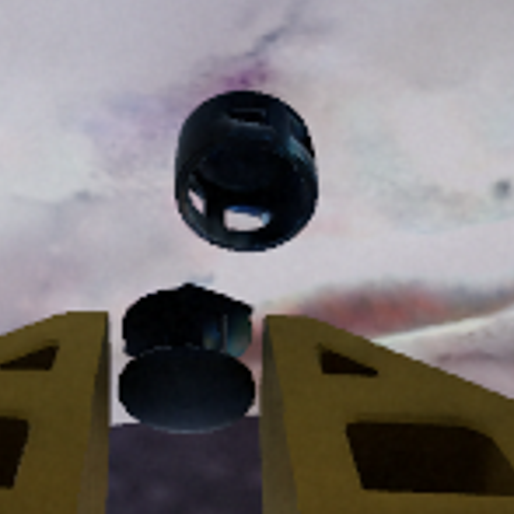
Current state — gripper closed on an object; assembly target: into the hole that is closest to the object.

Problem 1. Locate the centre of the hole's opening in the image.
(246, 198)
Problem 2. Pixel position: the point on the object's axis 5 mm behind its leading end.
(186, 372)
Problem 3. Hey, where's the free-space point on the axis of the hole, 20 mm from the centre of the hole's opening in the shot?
(251, 337)
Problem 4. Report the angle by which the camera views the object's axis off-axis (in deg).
57
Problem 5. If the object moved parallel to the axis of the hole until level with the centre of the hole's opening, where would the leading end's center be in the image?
(191, 231)
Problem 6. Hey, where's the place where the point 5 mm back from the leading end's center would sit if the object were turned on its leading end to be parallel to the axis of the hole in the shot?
(184, 365)
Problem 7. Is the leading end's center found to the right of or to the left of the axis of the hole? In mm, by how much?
6.2 mm left
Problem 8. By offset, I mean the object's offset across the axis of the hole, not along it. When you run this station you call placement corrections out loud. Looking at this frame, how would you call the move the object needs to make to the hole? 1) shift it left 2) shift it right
2
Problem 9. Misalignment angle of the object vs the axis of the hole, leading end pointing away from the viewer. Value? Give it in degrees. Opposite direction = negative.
-12
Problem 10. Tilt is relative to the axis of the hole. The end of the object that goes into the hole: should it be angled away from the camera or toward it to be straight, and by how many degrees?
Away from the camera, 12°
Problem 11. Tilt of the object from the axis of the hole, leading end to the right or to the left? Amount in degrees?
2° left
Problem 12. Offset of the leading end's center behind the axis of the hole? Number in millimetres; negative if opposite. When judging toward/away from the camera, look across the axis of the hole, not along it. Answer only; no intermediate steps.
+4.9
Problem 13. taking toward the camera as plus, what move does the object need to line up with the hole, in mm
+4.9 mm
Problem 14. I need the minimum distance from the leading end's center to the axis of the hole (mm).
7.9
